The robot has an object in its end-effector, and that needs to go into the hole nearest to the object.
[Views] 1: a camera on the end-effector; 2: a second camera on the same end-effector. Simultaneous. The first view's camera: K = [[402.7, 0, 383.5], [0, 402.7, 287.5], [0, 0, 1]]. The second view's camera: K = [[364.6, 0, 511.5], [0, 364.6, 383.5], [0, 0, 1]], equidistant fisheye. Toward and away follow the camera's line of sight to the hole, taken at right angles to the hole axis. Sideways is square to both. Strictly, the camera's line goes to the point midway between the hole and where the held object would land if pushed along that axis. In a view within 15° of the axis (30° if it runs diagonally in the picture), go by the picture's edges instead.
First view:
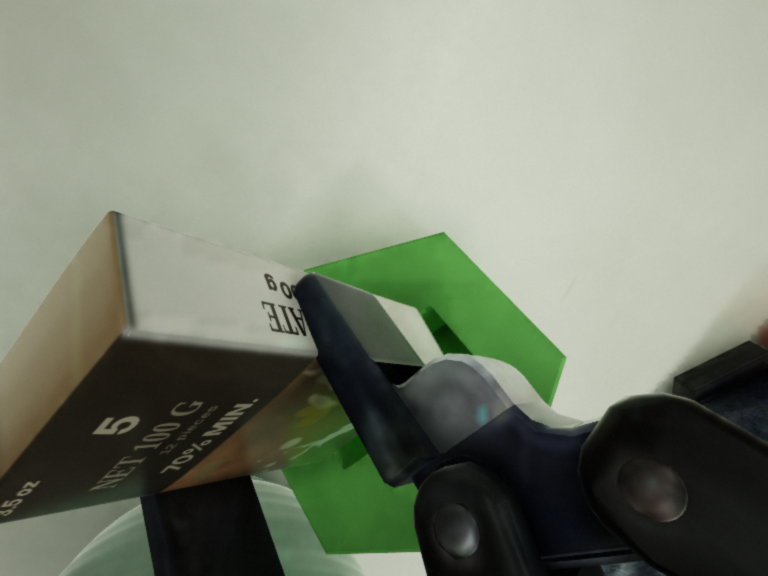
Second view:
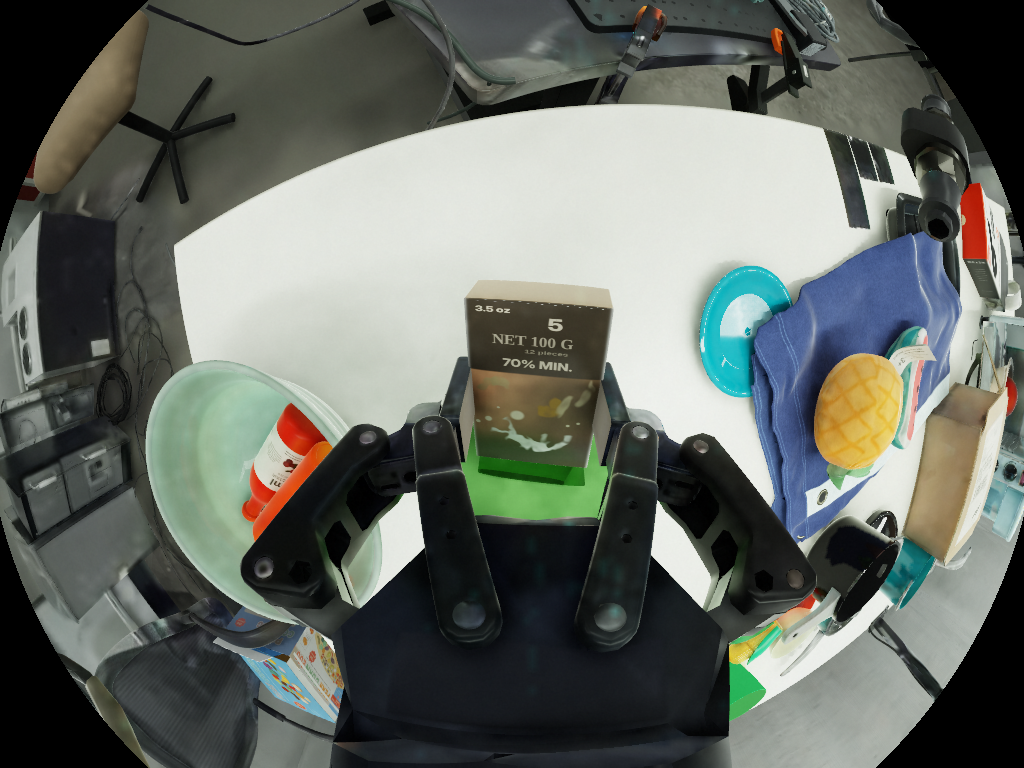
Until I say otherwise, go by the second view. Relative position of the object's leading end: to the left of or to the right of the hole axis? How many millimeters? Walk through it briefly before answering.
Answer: Leading end at (533,447), hole at (533,461)
Gap along the axis ≈ 8.9 mm
Pushed straight in, it lands at (529,457)
Its miss has a component of 5.0 px left
Scale that way ≈ 2.11 px/mm
Offset = 5.0 / 2.11 = 2.4 mm
So: left, 2.4 mm
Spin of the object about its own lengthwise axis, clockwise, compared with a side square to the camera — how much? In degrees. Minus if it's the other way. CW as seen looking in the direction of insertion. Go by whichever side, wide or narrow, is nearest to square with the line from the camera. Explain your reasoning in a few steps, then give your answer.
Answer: Across its leading end, its midline runs from (481,440) to (587,452)
Square to the camera, that would run from (480,443) to (587,449)
So it's rolled about 5° clockwise
So: 5
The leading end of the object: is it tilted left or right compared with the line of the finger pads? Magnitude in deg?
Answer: 0 degrees
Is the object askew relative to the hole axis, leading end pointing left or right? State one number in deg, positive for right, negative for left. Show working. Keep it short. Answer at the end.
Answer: Leading end at (533,447)
50 mm back along its center line: (538,351)
If it were straight, that would be at (565,366)
The difference has a component of 31.8 px left
At about 2.73 px/mm, that's 31.8 / 2.73 = 11.6 mm
Its tail end leans asin(11.6 / 50) = 13° that way, so its leading end points right
So: 13
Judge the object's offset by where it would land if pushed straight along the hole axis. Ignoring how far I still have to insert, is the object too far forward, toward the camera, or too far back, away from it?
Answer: It's too far back.
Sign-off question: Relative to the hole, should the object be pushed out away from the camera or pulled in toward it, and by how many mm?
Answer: In toward the camera, 1.1 mm
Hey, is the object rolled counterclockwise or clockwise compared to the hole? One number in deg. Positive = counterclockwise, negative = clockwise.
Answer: -8
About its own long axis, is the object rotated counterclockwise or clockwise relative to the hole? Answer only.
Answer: clockwise
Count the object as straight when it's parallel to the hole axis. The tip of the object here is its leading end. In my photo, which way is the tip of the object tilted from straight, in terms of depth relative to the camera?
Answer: Toward the camera
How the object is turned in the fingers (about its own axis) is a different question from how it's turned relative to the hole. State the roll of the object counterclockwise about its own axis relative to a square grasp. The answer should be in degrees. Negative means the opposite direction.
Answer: -7
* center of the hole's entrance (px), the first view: (387,386)
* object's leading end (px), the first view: (367,385)
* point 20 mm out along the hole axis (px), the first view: (359,385)
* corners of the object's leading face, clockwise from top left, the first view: (299,398), (415,303), (453,368), (322,461)
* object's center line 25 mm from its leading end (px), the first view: (301,383)
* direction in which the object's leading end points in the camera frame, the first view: [0.57, 0.20, 0.79]
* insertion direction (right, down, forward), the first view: [0.35, 0.23, 0.91]
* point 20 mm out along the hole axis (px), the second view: (544,436)
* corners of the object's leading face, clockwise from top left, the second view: (485,426), (587,437), (586,469), (476,456)
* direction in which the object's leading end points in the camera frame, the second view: [0.00, 0.82, 0.58]
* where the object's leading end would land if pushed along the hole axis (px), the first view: (378,385)
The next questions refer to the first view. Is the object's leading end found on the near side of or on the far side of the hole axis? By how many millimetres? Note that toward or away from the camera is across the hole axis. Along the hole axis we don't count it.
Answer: far side, 2.6 mm
